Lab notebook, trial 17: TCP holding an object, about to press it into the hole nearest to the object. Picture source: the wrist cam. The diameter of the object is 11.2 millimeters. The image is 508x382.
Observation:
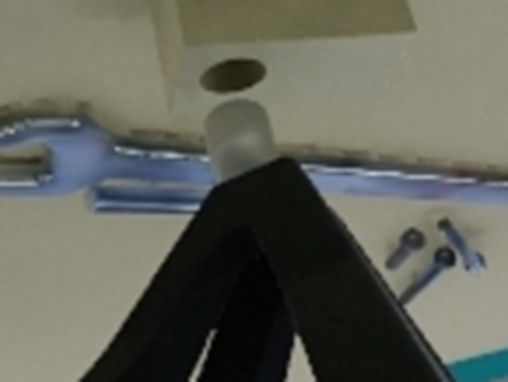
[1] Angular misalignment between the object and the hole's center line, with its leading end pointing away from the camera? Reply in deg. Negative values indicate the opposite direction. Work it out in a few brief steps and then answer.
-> If it were straight, the object would be seen about 64° from end-on
It's seen about 43° from end-on
Its rear end leans 64 - 43 = 21° nearer to the camera, so its leading end points further from the camera
So: 21
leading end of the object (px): [236, 123]
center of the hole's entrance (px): [233, 76]
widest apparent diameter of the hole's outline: 68 px
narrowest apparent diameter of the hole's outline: 33 px
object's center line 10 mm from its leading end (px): [245, 165]
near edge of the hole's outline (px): [229, 59]
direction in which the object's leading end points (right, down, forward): [-0.10, -0.56, 0.82]

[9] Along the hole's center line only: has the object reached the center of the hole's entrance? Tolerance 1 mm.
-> no
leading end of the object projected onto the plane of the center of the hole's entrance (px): [226, 76]
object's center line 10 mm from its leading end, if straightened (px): [248, 177]
